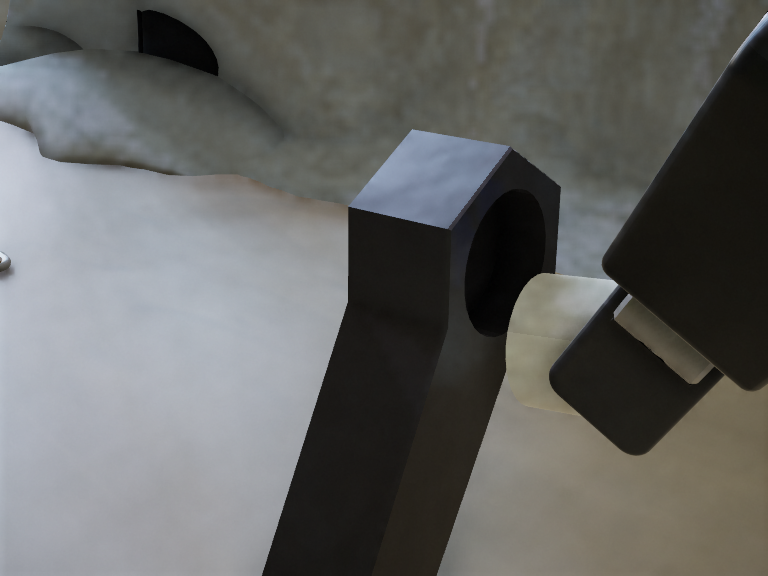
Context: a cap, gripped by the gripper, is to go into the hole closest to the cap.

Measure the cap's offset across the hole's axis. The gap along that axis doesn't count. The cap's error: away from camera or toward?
Away from the camera.
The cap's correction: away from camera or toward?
Toward the camera.
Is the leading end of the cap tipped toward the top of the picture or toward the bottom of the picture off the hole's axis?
down
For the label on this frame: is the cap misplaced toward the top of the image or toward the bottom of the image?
Bottom
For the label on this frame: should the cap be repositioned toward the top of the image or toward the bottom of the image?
Top
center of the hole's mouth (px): [506, 263]
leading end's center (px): [538, 339]
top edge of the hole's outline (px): [526, 189]
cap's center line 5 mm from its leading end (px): [562, 343]
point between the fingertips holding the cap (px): [627, 373]
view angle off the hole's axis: 61°
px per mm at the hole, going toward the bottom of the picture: 5.1
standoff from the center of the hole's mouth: 9.9 mm
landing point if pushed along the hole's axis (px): [495, 327]
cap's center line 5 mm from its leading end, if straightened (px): [561, 346]
